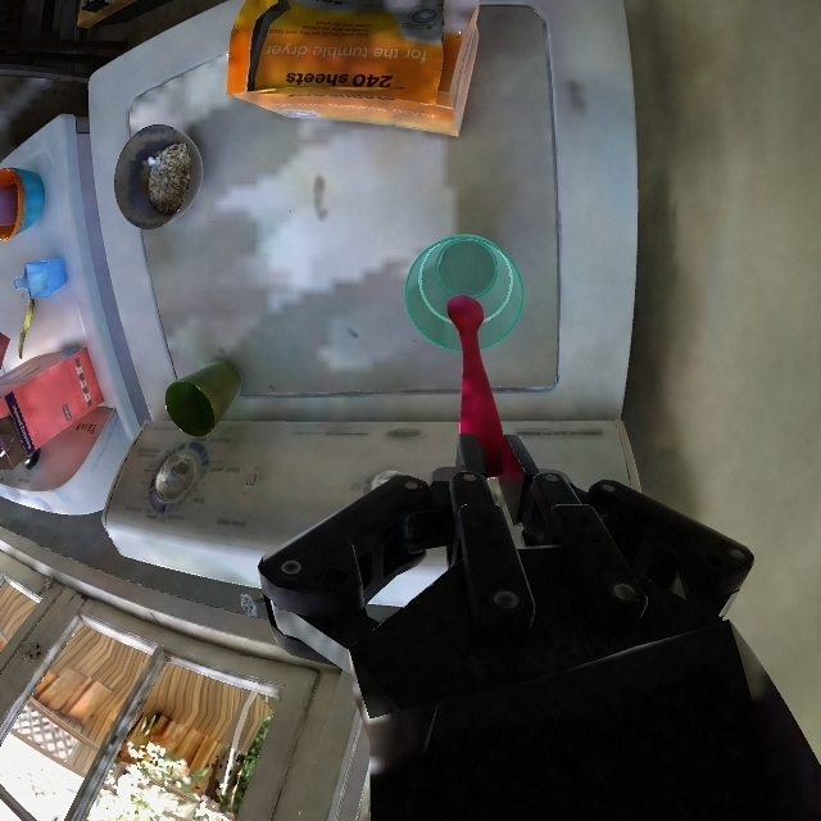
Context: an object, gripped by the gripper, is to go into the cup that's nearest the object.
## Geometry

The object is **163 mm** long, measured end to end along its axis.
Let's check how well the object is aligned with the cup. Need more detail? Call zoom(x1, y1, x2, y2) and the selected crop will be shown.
zoom(350, 190, 580, 420)
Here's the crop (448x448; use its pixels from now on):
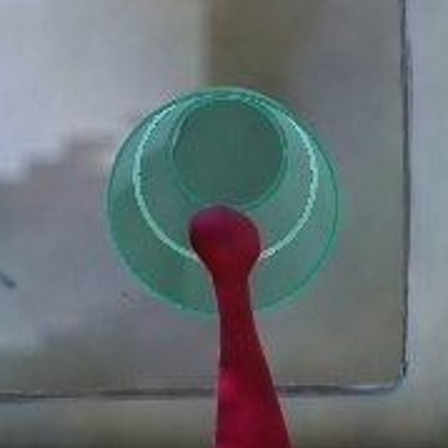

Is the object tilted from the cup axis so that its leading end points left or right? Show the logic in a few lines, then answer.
Leading end at (222, 207)
50 mm back along its center line: (231, 277)
If it were straight, that would be at (218, 241)
The difference has a component of 14.9 px right
At about 3.21 px/mm, that's 14.9 / 3.21 = 4.6 mm
Its back end leans asin(4.6 / 50) = 5° that way, so its leading end points left
=> Left

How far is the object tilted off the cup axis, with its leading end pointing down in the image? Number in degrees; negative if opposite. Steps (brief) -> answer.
Leading end at (222, 207)
50 mm back along its center line: (231, 277)
If it were straight, that would be at (218, 241)
The difference has a component of 36.5 px down in the image
At about 3.07 px/mm, that's 36.5 / 3.07 = 11.9 mm
Its back end leans asin(11.9 / 50) = 14° that way, so its leading end points up in the image
=> -14
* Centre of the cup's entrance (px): (222, 207)
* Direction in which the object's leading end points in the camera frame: [0.05, -0.67, 0.74]

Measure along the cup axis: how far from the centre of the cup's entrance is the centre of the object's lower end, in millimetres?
Hard to tell from nearly end-on: roughly 0 to 8 mm. A side view would settle it.
